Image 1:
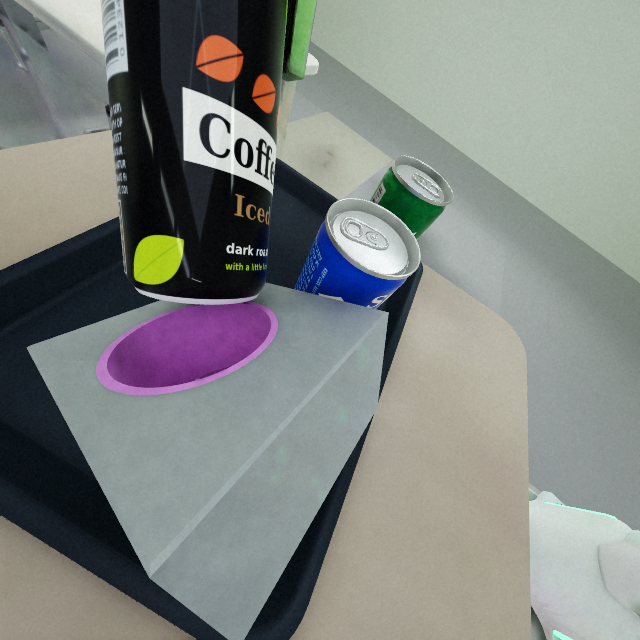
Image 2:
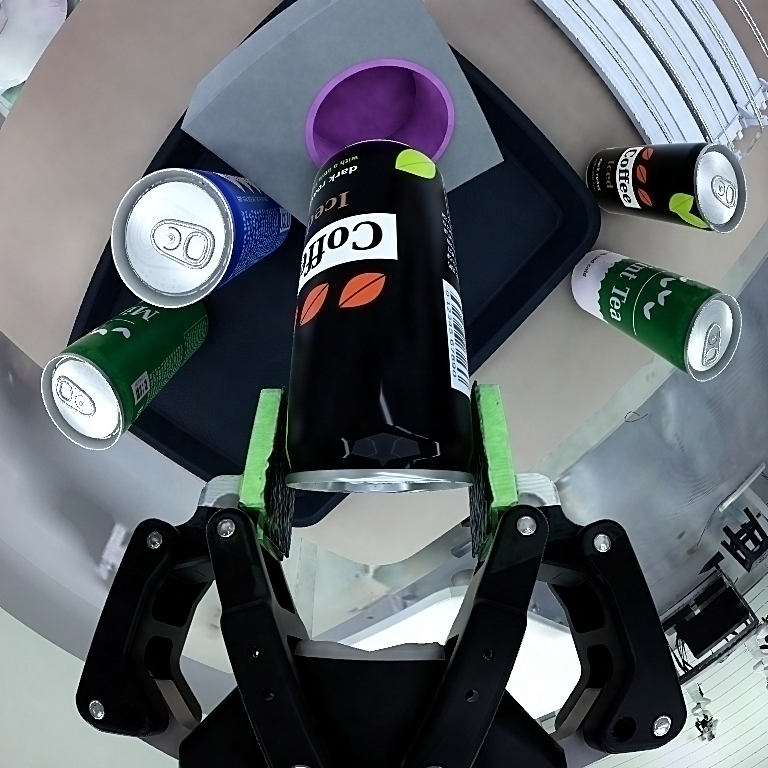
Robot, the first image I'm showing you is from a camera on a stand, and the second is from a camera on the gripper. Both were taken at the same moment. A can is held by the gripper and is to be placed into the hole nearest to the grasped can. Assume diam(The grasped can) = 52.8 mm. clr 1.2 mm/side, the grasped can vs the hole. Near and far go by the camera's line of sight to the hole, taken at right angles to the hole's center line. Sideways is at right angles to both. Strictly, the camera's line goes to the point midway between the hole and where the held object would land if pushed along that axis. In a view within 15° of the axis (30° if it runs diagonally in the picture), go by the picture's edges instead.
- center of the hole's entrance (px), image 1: (198, 333)
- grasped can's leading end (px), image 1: (203, 291)
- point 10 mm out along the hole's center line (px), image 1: (189, 310)
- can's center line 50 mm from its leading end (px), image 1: (204, 163)
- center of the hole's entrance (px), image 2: (382, 129)
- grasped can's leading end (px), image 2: (379, 183)
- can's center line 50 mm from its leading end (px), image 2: (379, 281)
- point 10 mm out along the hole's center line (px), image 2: (390, 139)
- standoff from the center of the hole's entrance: 8.6 mm
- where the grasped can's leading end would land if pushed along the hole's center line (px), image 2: (373, 173)
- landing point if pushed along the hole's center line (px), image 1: (208, 309)

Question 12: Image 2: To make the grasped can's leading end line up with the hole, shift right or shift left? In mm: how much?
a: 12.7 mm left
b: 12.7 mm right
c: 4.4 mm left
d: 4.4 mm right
b

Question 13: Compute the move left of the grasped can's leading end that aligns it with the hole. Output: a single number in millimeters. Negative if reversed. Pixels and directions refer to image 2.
-12.7

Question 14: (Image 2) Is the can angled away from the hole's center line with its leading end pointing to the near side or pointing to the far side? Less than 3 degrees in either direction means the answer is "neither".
neither

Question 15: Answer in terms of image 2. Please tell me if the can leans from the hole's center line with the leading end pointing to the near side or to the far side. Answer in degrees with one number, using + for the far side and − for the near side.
-0.8

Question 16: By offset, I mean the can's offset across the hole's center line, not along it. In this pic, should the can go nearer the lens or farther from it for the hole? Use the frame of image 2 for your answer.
Nearer
